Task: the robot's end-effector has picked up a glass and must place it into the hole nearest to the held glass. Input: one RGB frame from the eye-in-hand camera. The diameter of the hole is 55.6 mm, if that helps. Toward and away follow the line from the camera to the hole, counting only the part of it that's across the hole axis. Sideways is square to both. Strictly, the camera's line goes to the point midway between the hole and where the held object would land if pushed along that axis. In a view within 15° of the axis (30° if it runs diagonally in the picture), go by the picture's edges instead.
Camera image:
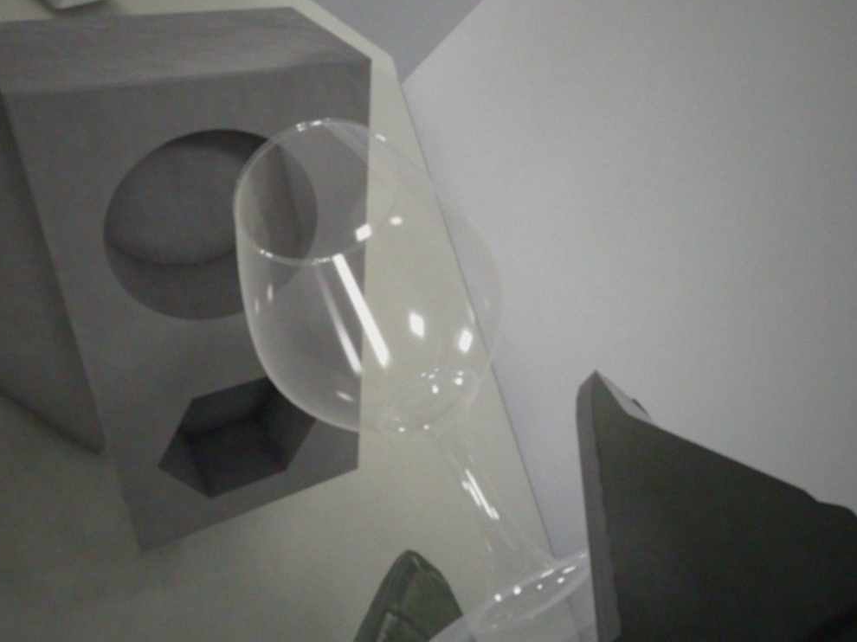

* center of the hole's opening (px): (219, 231)
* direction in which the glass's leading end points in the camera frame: [-0.40, -0.68, 0.61]
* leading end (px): (320, 196)
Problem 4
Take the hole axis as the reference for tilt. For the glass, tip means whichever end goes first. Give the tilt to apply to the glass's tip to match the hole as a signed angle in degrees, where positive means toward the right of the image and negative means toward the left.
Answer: -9°
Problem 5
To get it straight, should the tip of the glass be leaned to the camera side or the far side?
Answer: Lean it 5° to the far side.
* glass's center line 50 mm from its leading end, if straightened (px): (414, 297)
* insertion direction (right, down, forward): [-0.50, -0.55, 0.67]
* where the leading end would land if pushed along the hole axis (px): (309, 183)
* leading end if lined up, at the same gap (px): (227, 245)
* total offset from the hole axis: 2.7 cm
